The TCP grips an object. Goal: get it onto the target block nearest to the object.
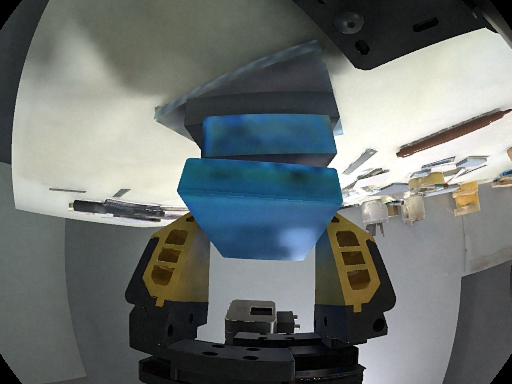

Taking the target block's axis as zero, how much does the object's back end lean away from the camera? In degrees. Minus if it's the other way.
-20
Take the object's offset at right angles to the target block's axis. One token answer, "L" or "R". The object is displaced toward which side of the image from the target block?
L
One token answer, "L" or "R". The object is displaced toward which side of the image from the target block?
L
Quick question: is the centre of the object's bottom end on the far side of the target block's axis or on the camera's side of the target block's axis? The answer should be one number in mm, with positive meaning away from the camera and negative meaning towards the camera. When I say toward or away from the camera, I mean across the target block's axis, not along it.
0.3
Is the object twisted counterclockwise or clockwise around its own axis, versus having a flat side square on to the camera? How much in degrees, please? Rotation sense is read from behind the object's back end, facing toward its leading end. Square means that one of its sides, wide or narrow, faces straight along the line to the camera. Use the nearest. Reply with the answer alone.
1° counterclockwise
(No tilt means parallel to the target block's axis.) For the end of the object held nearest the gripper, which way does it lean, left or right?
left
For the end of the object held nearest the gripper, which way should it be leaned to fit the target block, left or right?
right
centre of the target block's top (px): (271, 176)
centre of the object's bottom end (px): (262, 211)
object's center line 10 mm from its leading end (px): (262, 225)
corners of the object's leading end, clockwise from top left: (186, 157), (339, 160), (303, 239), (222, 236)
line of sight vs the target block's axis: 72°
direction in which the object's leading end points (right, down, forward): [0.05, -0.84, 0.54]
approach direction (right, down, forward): [-0.05, -0.97, 0.23]
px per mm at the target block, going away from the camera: 0.5
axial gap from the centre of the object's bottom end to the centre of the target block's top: 22.2 mm
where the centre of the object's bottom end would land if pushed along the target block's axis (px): (260, 177)
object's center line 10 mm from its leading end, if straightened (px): (263, 227)
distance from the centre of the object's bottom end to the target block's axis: 6.7 mm
